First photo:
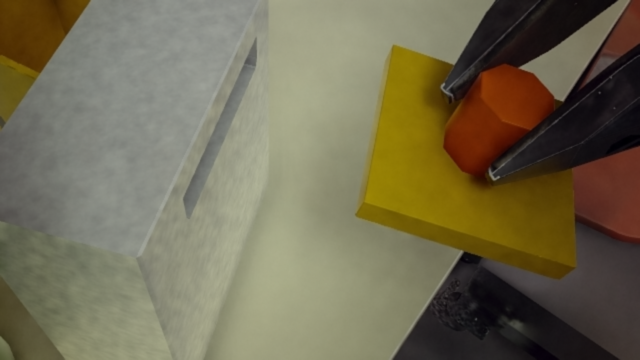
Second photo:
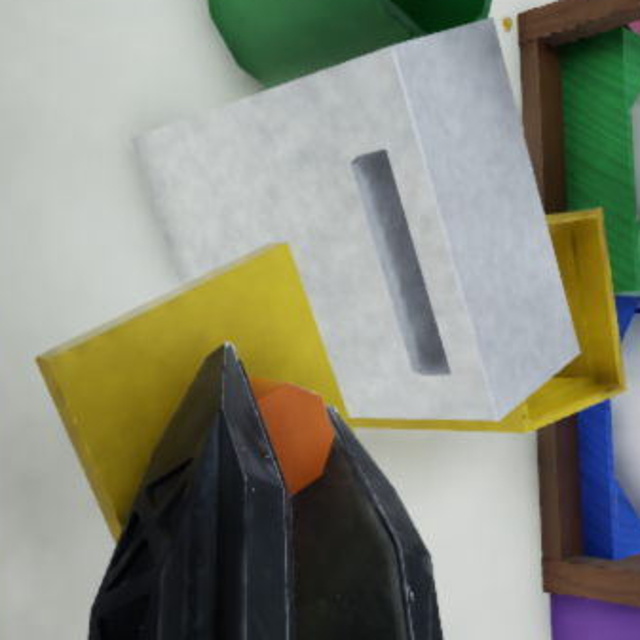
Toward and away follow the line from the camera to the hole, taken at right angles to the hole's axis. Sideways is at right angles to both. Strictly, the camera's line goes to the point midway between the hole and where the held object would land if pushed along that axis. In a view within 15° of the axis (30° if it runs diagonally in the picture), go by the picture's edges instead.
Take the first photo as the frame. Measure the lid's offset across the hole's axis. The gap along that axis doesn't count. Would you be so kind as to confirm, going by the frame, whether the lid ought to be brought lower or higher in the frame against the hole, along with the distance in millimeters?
Lower, 7.4 mm
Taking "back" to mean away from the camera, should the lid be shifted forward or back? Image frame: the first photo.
forward
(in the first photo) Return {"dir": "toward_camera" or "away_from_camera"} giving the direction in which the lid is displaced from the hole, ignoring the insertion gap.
{"dir": "away_from_camera"}
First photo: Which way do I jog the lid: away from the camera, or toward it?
toward
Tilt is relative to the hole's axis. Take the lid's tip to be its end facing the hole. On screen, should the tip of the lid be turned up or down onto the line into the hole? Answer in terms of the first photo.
down
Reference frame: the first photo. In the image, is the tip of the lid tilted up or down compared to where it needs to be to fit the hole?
up
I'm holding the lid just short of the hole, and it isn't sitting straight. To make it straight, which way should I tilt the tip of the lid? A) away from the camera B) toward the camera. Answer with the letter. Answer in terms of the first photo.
A
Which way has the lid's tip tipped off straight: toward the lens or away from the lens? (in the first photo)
Toward the lens, by 10.4°.
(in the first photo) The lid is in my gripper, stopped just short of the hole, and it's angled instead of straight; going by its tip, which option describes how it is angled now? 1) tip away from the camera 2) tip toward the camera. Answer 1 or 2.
2
